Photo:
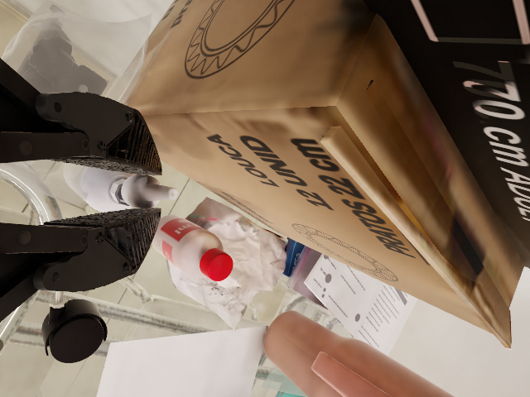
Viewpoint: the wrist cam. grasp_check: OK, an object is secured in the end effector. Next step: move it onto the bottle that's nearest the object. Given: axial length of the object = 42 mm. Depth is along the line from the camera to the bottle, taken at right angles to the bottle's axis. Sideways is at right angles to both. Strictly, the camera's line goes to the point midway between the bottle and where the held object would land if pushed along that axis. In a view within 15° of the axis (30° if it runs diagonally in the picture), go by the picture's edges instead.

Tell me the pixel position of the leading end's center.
[136, 191]
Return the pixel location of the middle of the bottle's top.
[128, 193]
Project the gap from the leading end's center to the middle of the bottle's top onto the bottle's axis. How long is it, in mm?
1.7 mm
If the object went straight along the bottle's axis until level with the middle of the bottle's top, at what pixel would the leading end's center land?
[136, 190]
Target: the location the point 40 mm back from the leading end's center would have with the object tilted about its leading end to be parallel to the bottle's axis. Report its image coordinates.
[162, 203]
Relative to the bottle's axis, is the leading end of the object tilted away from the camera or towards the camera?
Towards
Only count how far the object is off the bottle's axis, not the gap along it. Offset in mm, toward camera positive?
-3.1 mm
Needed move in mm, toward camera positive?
3.1 mm
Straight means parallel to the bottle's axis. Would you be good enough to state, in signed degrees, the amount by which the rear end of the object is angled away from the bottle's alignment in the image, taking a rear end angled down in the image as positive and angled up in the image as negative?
-9.9°
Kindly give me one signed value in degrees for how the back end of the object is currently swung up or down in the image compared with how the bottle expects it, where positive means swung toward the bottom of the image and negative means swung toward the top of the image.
-9.9°
